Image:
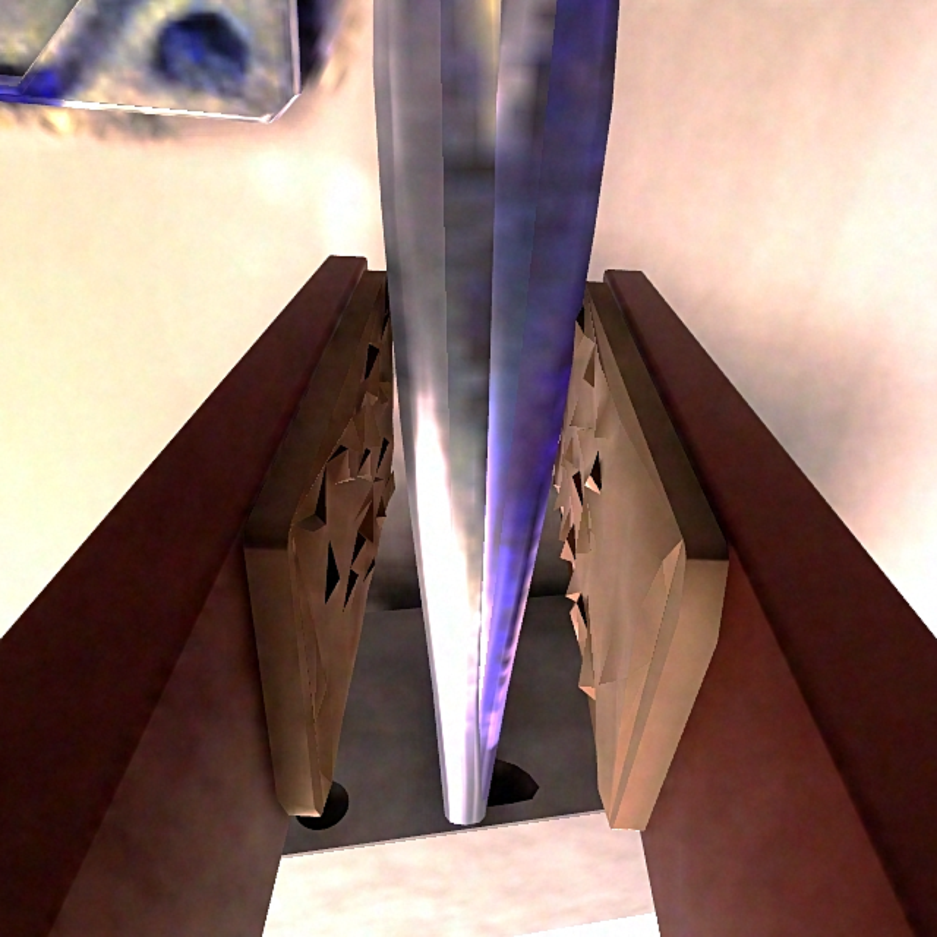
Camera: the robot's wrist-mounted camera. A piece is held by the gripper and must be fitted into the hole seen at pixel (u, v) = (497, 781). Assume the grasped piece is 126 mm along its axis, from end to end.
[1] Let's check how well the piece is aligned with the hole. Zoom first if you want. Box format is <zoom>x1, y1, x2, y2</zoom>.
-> <zoom>240, 607, 570, 937</zoom>
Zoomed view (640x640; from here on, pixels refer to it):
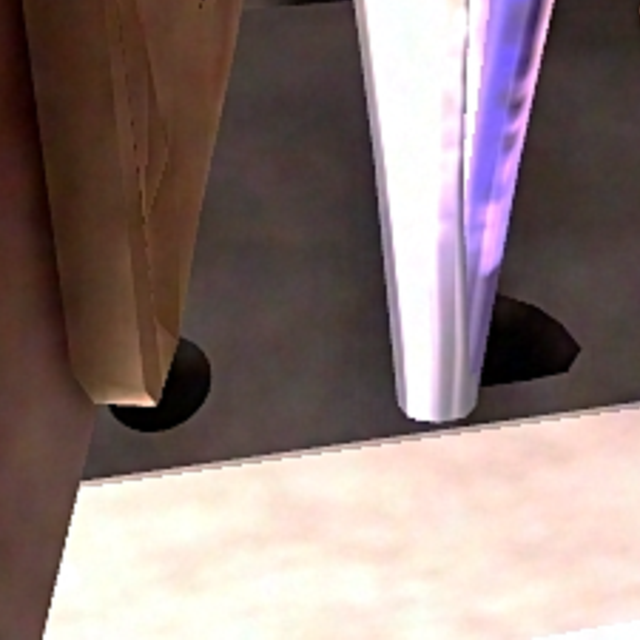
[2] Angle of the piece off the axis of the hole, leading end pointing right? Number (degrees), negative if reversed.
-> 0.5
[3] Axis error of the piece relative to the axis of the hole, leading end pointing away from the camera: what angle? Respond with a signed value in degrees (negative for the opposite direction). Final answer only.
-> 1.2
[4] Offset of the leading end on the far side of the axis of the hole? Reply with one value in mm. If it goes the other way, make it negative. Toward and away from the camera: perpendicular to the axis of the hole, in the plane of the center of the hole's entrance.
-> -10.9
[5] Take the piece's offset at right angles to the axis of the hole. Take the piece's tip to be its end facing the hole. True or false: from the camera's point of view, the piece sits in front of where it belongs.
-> True
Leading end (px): (437, 403)
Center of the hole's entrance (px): (499, 336)
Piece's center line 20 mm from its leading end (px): (442, 236)
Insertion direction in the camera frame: [-0.03, 0.85, 0.52]
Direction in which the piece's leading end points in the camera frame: [-0.02, 0.84, 0.54]
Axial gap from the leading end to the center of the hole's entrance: 6.8 mm
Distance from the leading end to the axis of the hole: 11.8 mm
